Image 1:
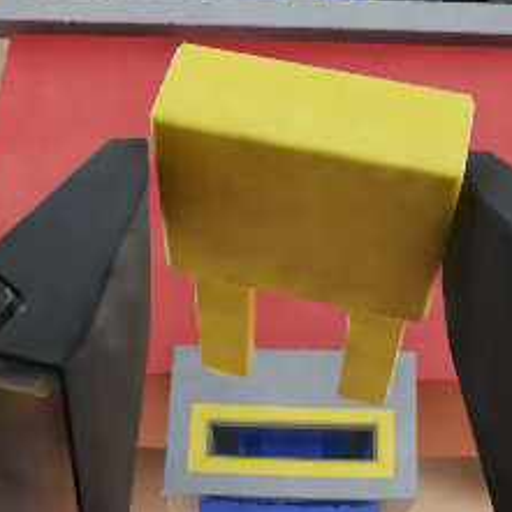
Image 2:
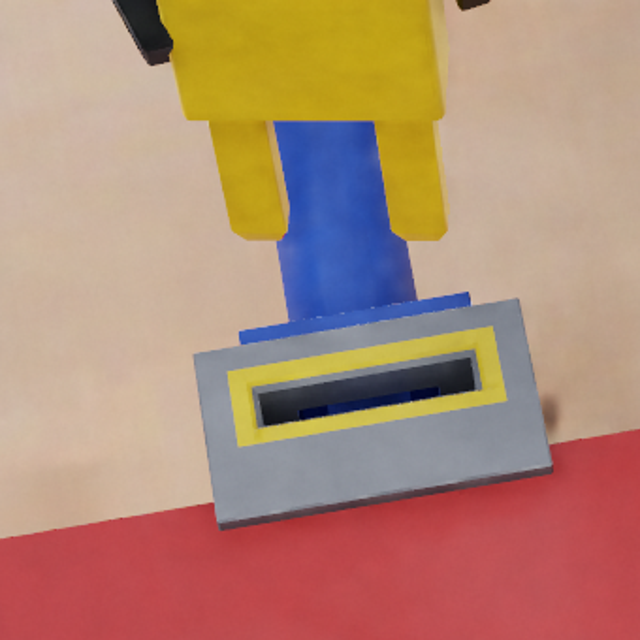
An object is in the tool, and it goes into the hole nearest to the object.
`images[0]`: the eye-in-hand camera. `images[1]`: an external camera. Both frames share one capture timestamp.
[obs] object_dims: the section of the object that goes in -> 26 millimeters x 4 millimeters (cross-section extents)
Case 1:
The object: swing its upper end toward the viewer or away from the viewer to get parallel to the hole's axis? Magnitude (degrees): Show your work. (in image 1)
Leading end at x=294, y=385
50 mm back along its center line: x=310, y=173
If it were straight, that would be at x=306, y=224
The difference has a component of 53.6 px away from the viewer
At about 8.64 px/mm, that's 53.6 / 8.64 = 6.2 mm
Its upper end leans asin(6.2 / 50) = 7° that way, so its leading end points toward the viewer
So: Toward, 7°
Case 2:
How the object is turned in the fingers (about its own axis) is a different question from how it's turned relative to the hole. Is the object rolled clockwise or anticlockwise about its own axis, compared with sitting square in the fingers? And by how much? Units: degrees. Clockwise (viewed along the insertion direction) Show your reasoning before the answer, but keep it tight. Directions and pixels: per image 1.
Across its leading end, its midline runs from x=210, y=367 to x=379, y=403
Square in the fingers, that would run from x=207, y=387 to x=381, y=383
So it's rolled about 15° clockwise
So: Clockwise, 15°
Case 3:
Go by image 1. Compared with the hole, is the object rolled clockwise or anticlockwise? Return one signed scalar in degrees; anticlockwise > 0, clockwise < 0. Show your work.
Across its leading end, its midline runs from x=210, y=367 to x=379, y=403
Matched to the hole, that would run from x=207, y=382 to x=381, y=388
So it's rolled about 12° clockwise
So: -12
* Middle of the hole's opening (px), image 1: x=291, y=441
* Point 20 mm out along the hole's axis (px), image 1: x=295, y=405
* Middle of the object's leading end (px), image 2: x=343, y=235
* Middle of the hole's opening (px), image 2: x=366, y=386
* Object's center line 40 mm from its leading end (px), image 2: x=310, y=50
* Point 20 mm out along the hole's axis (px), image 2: x=349, y=288
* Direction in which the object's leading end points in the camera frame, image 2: [0.07, 0.49, 0.87]
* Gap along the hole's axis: 30.0 mm
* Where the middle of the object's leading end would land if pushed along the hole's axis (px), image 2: x=368, y=384
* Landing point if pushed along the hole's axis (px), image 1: x=290, y=442
